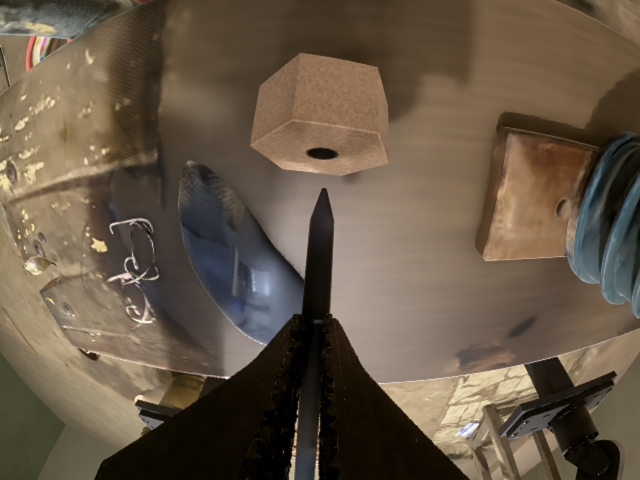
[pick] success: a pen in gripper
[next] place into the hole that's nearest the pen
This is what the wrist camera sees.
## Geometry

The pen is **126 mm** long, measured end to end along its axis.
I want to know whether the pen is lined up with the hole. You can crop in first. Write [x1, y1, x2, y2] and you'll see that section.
[260, 120, 430, 290]
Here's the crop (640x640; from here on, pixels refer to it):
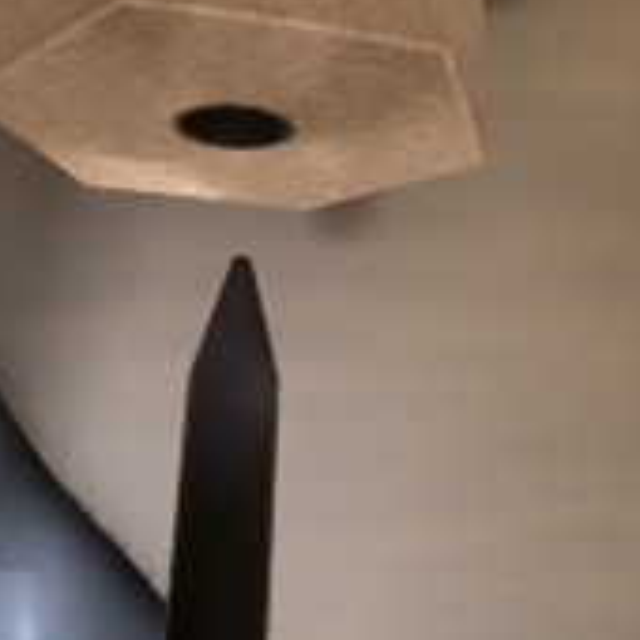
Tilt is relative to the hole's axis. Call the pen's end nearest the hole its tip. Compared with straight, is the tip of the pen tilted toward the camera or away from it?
The tip is tilted 8° away from the camera.
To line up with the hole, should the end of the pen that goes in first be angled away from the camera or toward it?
toward
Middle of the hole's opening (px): [233, 127]
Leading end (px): [241, 259]
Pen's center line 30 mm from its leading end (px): [221, 558]
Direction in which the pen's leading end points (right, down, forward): [0.07, -0.97, 0.24]
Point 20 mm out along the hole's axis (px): [221, 315]
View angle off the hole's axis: 68°
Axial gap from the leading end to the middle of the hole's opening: 14 mm
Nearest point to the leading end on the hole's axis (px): [225, 257]
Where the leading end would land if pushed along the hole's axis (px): [250, 129]
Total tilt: 8°
